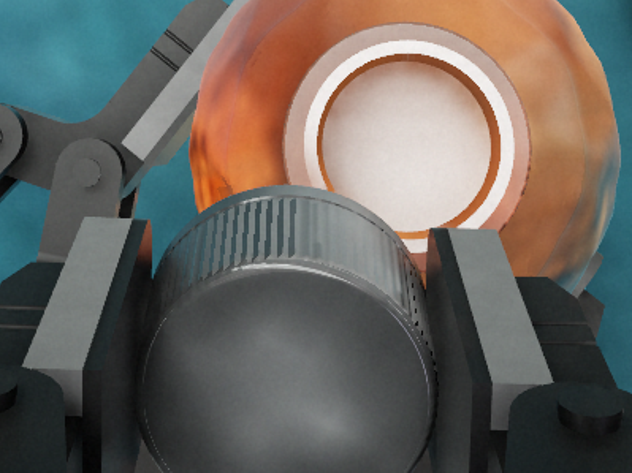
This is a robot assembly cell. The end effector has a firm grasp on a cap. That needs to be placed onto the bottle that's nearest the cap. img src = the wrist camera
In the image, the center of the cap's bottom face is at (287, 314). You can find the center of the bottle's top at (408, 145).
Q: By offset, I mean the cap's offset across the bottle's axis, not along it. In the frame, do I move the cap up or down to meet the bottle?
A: up
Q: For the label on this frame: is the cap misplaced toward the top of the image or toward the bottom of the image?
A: Bottom
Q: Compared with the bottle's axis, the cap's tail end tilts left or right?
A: Right
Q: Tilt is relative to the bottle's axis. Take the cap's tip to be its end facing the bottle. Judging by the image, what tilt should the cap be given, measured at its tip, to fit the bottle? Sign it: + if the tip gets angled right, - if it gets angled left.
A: 2.4°
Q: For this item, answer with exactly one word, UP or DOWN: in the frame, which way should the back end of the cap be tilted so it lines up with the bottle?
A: UP
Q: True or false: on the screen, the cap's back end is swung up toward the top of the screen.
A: False
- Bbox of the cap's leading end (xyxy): [148, 184, 427, 439]
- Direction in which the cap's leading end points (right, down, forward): [0.02, -0.21, 0.98]
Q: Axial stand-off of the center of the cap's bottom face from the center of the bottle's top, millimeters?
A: Unclear when looking along the axis: roughly 8 to 27 mm. A look from the side would help.
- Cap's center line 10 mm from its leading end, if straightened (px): (281, 324)
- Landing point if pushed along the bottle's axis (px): (295, 298)
